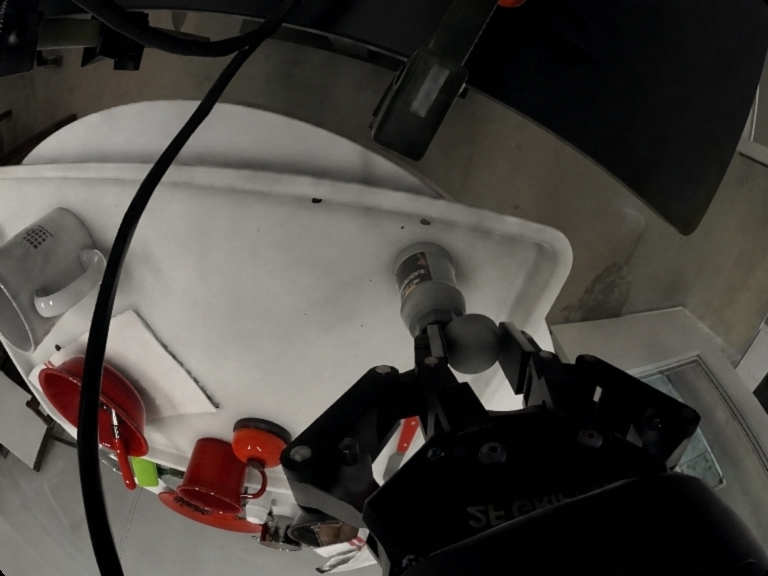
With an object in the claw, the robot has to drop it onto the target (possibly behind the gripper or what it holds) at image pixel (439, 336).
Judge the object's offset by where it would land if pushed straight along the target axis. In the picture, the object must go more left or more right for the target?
More left
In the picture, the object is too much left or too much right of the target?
Too much right
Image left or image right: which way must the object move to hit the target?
Image left
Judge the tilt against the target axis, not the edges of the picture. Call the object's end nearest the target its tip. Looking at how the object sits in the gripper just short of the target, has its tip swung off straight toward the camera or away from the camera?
Its tip has swung 13° away from the camera.
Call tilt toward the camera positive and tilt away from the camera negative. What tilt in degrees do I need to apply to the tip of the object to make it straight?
+13°
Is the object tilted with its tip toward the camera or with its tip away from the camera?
It's tilted 13° with its tip away from the camera.
